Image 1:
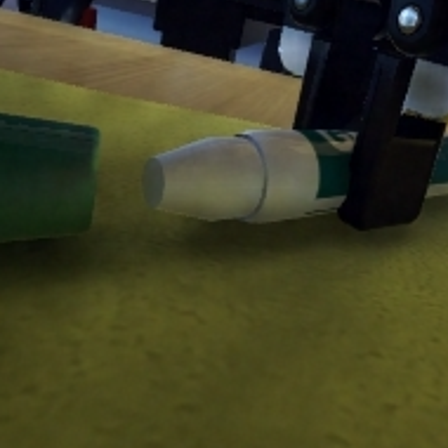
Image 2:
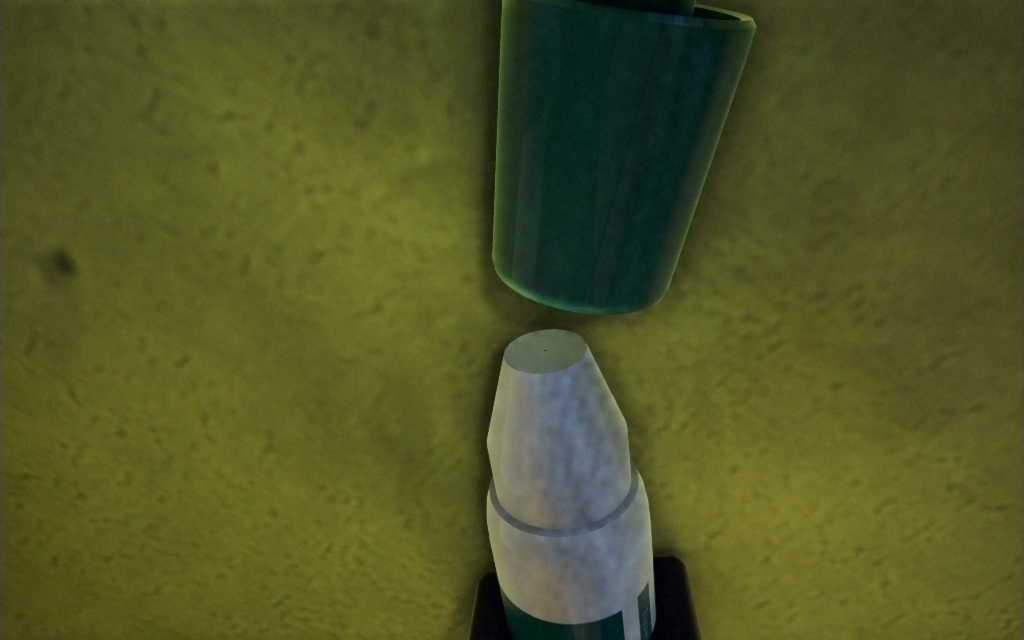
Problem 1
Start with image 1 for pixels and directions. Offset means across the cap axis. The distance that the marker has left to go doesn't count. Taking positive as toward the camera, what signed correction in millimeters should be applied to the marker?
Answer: -2.0 mm
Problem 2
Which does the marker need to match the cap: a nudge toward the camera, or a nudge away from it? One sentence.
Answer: It needs a nudge away from the camera.
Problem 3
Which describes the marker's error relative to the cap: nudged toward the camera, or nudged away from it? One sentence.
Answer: It's nudged toward the camera.
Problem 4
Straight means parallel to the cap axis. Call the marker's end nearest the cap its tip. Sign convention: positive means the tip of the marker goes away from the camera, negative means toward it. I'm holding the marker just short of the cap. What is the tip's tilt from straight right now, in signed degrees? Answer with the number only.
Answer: -14.0
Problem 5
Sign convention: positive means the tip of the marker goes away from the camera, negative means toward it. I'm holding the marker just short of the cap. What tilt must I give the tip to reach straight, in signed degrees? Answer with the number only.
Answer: 14.0
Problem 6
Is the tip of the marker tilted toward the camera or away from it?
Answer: toward
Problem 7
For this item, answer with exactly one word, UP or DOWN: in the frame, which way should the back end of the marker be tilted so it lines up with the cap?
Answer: DOWN
